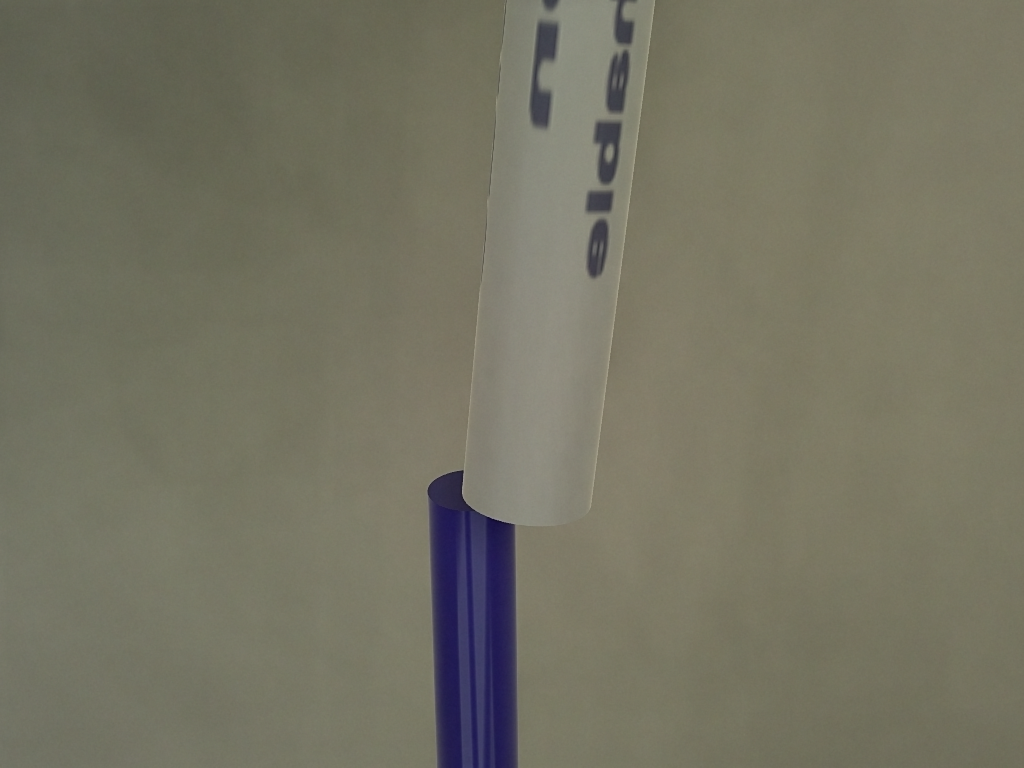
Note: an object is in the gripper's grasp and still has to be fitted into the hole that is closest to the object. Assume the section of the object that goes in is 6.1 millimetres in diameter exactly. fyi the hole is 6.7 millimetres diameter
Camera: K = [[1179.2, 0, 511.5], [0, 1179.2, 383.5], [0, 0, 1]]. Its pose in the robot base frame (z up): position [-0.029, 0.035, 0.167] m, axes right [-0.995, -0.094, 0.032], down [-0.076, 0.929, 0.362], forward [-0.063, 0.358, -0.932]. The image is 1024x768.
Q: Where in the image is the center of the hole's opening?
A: (526, 497)
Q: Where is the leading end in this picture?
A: (471, 489)
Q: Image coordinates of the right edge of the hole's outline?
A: (580, 502)
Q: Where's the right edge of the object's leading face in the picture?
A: (515, 490)
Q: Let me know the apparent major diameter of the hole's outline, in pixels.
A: 108 px
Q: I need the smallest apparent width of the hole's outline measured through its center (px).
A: 45 px
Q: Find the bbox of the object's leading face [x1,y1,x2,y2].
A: [427, 469, 515, 511]
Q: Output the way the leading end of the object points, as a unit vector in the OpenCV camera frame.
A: [-0.01, -0.92, -0.39]
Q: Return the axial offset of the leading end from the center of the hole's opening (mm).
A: 2.4 mm
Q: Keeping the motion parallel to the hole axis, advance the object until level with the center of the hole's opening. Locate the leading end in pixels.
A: (474, 457)
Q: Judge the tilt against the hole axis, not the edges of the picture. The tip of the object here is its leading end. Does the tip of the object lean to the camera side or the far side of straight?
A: It leans to the camera side, by 4°.
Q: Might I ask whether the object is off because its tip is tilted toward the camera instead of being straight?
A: Yes
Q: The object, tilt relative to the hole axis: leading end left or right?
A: left
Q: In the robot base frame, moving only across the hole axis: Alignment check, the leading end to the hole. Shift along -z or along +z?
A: +z
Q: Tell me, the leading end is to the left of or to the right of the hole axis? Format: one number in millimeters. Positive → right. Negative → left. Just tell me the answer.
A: -3.7
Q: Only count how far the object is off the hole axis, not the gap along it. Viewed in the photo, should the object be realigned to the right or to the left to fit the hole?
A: Right
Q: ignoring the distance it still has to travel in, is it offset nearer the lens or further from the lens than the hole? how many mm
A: further from the lens, 5.6 mm
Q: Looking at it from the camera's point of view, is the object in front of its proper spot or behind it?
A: behind
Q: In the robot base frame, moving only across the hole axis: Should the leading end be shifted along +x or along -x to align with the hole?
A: -x
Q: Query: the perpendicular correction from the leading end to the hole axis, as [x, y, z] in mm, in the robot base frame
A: [-3.3, -0.2, 5.9]
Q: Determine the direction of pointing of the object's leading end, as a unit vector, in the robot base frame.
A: [0.10, -0.99, 0.03]
